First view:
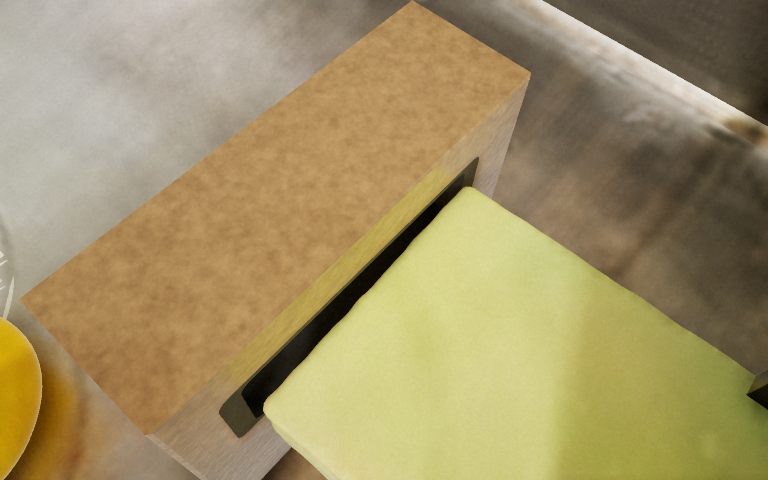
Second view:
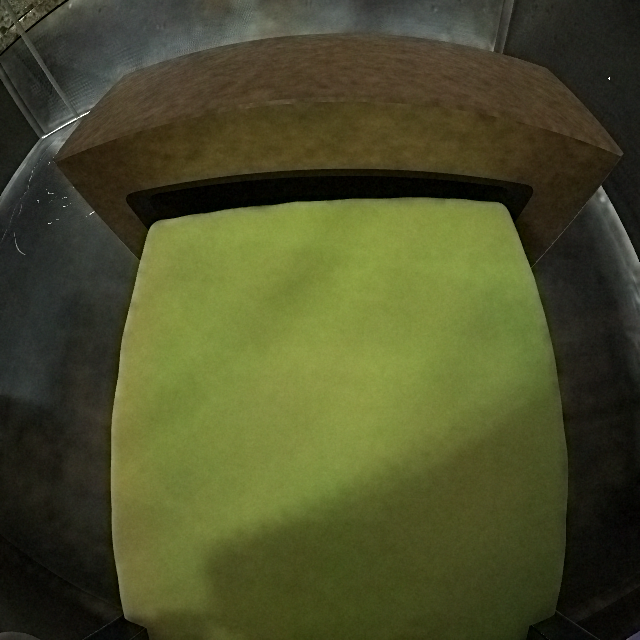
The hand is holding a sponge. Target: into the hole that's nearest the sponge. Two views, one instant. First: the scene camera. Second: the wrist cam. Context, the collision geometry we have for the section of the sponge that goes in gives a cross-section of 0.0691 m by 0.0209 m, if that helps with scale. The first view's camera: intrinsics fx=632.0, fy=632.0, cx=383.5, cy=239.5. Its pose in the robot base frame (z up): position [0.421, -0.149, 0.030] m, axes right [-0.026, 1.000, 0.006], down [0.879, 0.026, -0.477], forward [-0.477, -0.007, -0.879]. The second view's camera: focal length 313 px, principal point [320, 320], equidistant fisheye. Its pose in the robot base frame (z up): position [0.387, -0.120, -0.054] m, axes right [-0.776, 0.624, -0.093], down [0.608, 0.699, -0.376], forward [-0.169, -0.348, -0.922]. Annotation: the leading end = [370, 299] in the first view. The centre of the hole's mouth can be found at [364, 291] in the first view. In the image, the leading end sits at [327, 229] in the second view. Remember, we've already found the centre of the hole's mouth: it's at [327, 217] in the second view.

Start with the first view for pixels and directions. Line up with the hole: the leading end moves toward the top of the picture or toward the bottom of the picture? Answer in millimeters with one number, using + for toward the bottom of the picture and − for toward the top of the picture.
-0.5
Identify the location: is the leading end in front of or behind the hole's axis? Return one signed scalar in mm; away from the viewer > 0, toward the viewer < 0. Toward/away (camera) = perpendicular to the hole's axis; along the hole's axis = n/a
1.5
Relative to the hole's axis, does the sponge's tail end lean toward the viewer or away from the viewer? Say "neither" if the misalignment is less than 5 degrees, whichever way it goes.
neither
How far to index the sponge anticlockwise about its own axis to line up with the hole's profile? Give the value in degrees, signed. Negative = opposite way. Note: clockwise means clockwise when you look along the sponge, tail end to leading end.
-1
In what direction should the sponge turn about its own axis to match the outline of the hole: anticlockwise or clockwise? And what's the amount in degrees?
Clockwise, 1 degree
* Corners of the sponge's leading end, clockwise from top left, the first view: [465, 179], [454, 223], [270, 427], [256, 404]
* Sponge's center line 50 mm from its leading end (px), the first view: [558, 445]
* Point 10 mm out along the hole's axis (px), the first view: [397, 319]
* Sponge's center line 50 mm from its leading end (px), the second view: [335, 508]
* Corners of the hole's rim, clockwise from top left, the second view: [145, 195], [512, 188], [474, 252], [186, 255]
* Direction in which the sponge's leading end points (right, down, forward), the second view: [-0.02, -0.93, 0.37]
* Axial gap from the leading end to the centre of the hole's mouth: 2.0 mm
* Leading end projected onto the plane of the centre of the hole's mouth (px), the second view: [327, 222]
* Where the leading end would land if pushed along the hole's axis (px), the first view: [364, 294]
